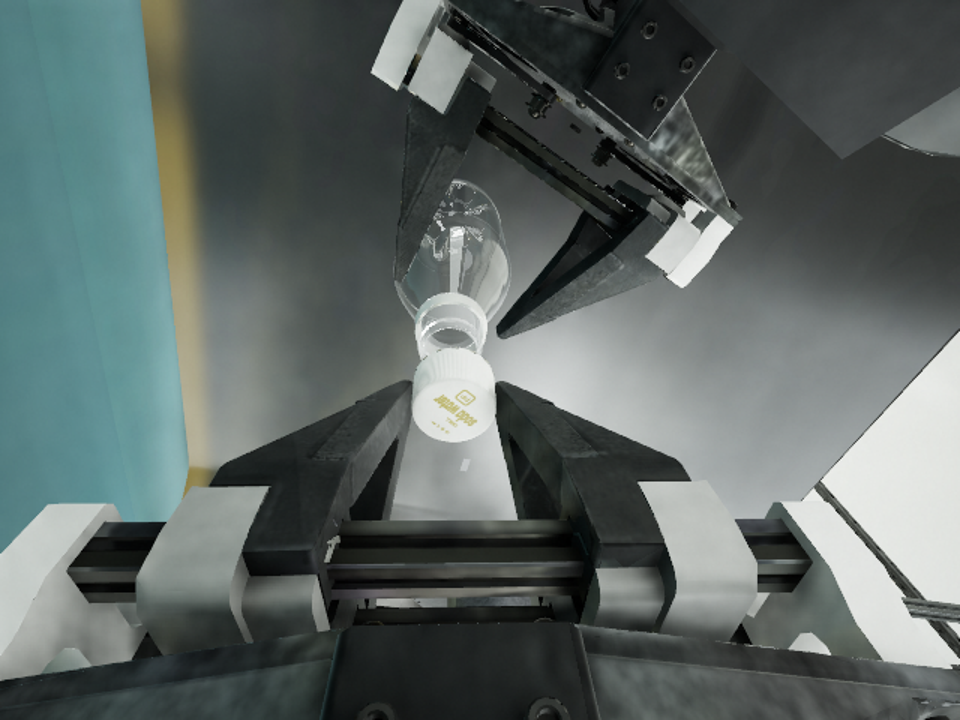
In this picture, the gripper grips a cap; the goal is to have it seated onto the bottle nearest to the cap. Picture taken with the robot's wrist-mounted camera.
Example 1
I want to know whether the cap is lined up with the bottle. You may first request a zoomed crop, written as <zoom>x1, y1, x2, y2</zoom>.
<zoom>370, 260, 540, 430</zoom>
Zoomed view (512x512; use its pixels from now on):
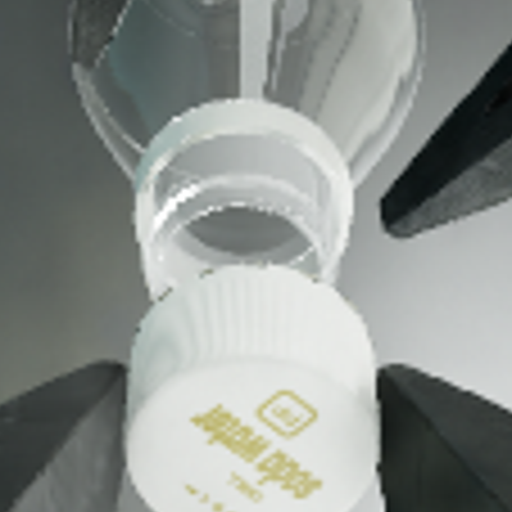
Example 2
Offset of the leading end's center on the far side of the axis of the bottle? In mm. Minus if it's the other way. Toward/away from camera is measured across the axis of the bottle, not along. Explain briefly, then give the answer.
Leading end at (252, 363), bottle at (240, 278)
Gap along the axis ≈ 13.6 mm
Pushed straight on, it lands at (253, 305)
Its miss has a component of 26.6 px further from the camera
Scale that way ≈ 6.33 px/mm
Offset = 26.6 / 6.33 = 4.2 mm
Final answer: +4.2
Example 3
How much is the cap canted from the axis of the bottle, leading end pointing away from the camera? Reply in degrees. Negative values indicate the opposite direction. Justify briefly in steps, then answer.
If it were straight, the cap would be seen about 35° from end-on
It's seen about 36° from end-on
Its back end leans 36 - 35 = 1° further from the camera, so its leading end points nearer to the camera
Final answer: -1
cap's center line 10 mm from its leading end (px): (252, 412)
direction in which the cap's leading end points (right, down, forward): [-0.05, -0.55, 0.83]
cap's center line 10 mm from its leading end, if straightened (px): (251, 411)
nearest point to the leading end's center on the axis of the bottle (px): (238, 335)
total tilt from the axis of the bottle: 2°
